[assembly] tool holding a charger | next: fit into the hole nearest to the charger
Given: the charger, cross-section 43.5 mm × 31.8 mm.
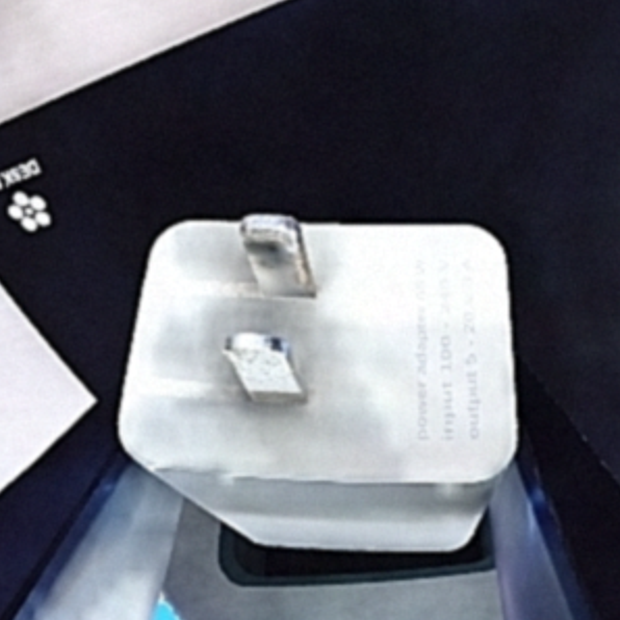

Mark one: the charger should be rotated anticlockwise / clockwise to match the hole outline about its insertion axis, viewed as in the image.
anticlockwise

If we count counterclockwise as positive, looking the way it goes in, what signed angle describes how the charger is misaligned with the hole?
-6°

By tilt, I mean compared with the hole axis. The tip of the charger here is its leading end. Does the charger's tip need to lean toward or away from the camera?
It needs to lean toward the camera.

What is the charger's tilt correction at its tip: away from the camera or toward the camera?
The tip needs 23° toward the camera.
